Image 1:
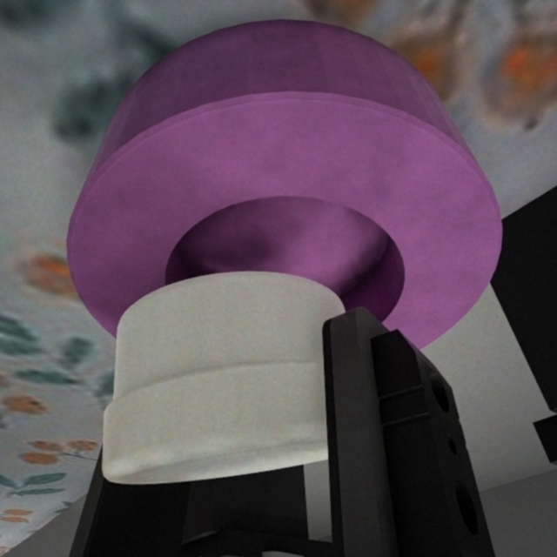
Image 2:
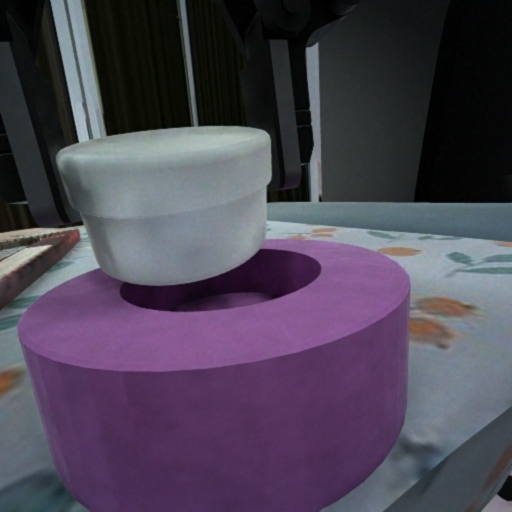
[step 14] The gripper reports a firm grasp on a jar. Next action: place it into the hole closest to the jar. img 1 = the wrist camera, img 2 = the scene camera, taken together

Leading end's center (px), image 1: (235, 323)
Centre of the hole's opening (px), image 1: (286, 293)
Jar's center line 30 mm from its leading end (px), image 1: (250, 463)
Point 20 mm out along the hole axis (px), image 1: (290, 365)
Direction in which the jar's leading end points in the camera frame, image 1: [-0.14, -0.88, 0.46]
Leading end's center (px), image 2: (185, 240)
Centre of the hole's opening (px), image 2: (223, 270)
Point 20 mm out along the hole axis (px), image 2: (215, 203)
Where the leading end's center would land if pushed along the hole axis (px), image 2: (189, 269)
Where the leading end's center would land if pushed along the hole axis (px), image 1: (236, 292)
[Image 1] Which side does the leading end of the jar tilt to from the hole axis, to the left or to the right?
Left
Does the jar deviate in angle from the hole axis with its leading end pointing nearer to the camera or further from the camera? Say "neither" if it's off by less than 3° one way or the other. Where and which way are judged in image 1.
Nearer
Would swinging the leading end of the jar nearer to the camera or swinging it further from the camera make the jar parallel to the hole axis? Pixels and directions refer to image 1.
Further
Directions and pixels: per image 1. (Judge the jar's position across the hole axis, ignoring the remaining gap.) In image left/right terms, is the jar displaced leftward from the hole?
Yes
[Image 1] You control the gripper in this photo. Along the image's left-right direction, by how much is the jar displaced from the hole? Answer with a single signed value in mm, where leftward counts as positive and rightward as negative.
+12.1 mm
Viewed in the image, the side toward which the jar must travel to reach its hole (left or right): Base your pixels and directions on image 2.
Right
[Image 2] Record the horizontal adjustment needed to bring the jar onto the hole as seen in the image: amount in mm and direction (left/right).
10.0 mm right
